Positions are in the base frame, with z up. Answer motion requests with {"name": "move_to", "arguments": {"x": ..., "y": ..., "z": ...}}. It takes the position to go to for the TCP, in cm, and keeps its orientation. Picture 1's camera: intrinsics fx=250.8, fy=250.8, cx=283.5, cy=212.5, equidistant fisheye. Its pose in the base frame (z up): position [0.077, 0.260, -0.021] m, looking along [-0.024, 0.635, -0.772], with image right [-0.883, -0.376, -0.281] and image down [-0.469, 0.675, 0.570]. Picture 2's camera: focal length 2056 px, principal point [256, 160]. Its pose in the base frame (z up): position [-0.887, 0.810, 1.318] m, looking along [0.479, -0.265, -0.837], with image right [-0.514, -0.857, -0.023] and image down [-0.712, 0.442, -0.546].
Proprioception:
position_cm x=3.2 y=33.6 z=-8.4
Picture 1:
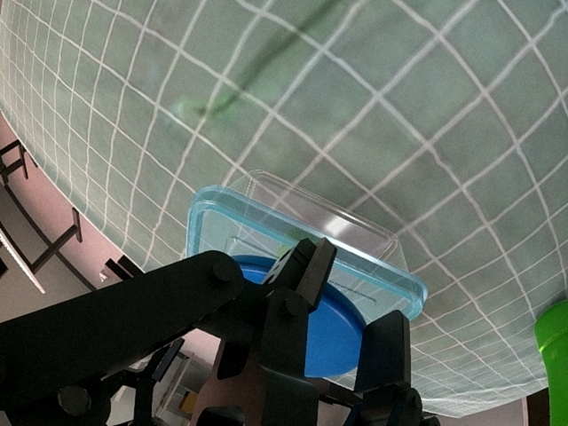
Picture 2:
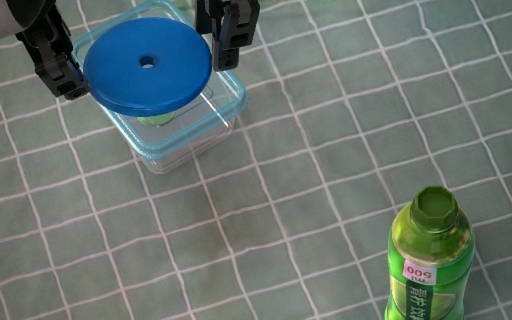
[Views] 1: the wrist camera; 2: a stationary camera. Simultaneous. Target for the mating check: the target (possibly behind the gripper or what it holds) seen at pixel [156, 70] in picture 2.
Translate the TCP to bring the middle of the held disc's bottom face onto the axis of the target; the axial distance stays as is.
{"name": "move_to", "arguments": {"x": 3.4, "y": 32.8, "z": -8.4}}
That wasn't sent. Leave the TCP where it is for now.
{"name": "move_to", "arguments": {"x": 3.2, "y": 33.6, "z": -8.4}}
